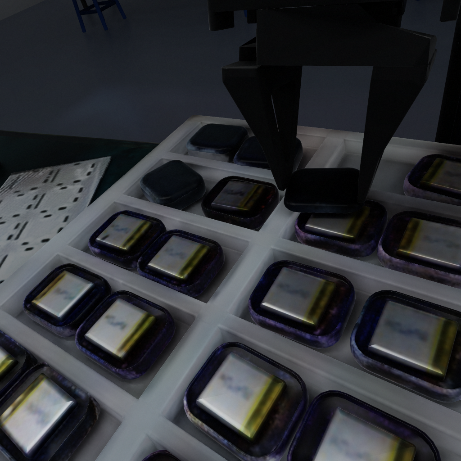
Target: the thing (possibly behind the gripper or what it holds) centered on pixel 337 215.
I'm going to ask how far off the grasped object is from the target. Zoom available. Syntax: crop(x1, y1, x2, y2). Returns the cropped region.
crop(280, 130, 430, 280)
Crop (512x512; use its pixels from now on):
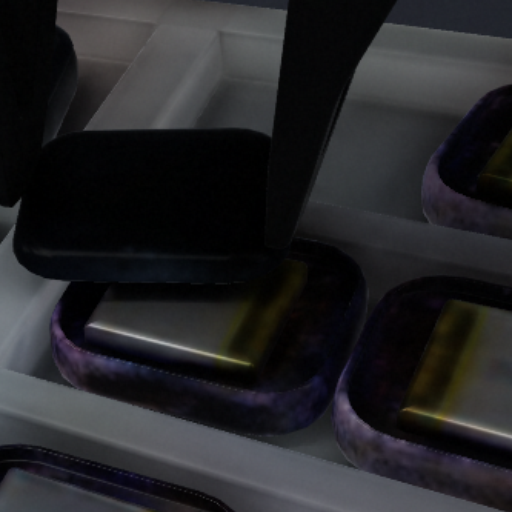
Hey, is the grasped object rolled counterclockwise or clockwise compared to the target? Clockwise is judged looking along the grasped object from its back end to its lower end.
counterclockwise
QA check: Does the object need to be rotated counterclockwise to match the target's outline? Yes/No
No
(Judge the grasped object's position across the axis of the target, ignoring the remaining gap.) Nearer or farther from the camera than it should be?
farther
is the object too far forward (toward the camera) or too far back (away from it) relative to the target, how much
too far back, 17.9 mm
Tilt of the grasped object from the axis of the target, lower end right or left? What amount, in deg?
1° left
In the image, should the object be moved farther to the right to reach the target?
Yes
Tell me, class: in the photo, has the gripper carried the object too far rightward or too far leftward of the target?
It has carried it too far leftward.
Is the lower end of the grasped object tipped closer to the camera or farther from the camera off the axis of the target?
farther
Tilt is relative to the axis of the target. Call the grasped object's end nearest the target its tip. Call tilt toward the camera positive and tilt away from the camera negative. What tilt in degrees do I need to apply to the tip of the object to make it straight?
+2°
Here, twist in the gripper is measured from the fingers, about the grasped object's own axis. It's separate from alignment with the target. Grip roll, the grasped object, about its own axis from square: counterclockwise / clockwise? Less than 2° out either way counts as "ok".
counterclockwise
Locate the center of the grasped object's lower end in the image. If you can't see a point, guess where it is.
(151, 205)
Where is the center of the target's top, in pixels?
(195, 292)
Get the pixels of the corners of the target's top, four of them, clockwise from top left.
(143, 225), (310, 259), (255, 368), (80, 325)
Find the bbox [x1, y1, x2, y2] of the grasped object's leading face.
[4, 133, 292, 285]
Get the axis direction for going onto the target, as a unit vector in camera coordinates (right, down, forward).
[0.21, 0.70, 0.68]
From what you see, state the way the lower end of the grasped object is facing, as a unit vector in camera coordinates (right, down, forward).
[0.21, 0.68, 0.70]
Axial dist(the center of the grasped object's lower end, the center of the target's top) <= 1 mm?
no
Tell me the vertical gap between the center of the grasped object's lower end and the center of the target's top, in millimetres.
4.5
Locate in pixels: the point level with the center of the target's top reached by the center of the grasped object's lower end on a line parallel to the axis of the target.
(152, 225)
